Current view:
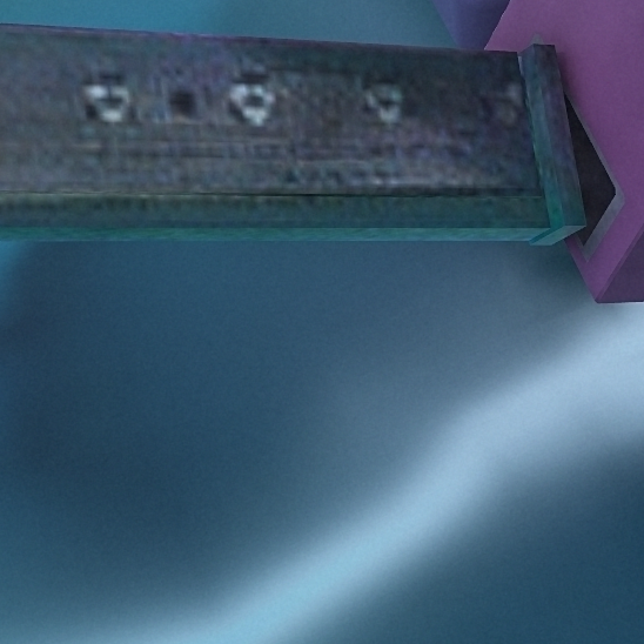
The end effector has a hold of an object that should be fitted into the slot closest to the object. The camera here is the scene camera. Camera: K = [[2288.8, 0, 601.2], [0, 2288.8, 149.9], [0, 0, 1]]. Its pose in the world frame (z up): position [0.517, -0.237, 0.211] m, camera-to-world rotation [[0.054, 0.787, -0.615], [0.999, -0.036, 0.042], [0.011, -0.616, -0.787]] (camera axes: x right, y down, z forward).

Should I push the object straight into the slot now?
Not yet. Turn the object 24° counterclockwise, as seen from its tail end. Then slide it straight in.

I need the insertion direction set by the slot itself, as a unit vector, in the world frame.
[-0.30, 0.85, -0.44]

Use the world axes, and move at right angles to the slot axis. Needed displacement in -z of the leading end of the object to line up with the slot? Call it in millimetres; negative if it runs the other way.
0

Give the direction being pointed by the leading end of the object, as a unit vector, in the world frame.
[-0.30, 0.84, -0.46]

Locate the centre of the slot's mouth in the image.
(561, 144)

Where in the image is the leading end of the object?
(553, 144)

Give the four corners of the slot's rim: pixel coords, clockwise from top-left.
(540, 45), (617, 191), (583, 246), (509, 100)

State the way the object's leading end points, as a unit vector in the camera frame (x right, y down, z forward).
[0.81, 0.02, 0.58]

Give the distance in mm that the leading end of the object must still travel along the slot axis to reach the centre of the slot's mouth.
2 mm

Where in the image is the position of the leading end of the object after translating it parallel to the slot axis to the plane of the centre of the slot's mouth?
(562, 144)
